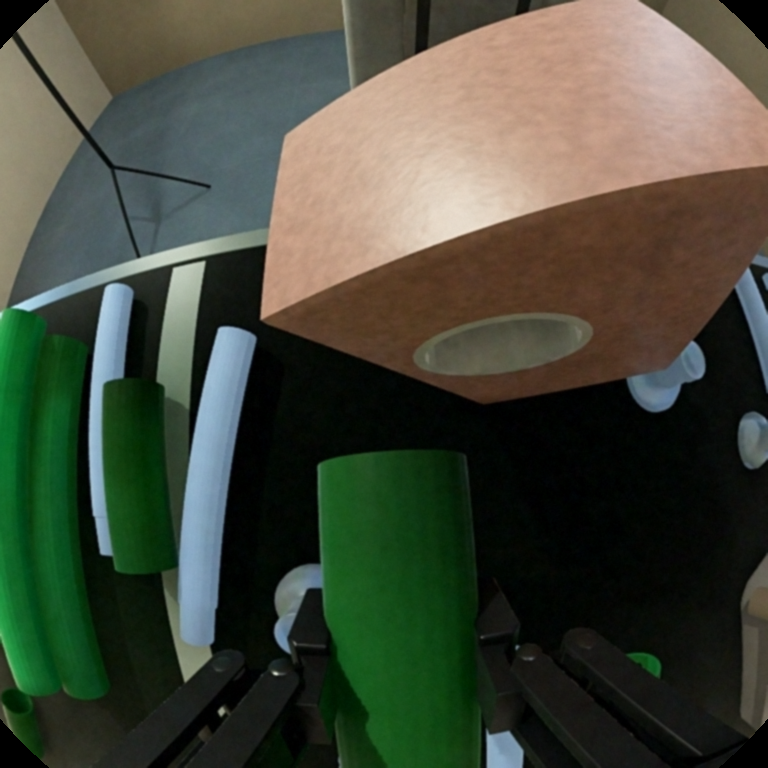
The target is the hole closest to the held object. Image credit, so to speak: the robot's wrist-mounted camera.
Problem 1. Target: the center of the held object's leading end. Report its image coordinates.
[392, 464]
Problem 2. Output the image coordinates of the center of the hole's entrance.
[504, 351]
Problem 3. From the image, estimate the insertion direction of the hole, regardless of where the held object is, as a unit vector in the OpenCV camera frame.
[-0.06, -0.97, 0.23]
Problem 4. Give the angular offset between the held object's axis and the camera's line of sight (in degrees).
81°
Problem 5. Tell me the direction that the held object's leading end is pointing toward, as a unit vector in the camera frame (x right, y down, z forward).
[-0.06, -0.93, 0.37]
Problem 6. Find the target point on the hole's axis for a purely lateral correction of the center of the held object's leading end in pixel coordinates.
[517, 452]
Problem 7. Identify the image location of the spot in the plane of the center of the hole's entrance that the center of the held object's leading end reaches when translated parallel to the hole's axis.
[385, 363]
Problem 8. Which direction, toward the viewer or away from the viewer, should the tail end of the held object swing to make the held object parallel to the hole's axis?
away
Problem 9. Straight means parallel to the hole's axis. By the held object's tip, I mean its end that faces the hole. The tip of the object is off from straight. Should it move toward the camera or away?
toward
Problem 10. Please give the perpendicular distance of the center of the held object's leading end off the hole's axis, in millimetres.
26.0 mm
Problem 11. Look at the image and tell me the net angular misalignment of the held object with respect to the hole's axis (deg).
8°
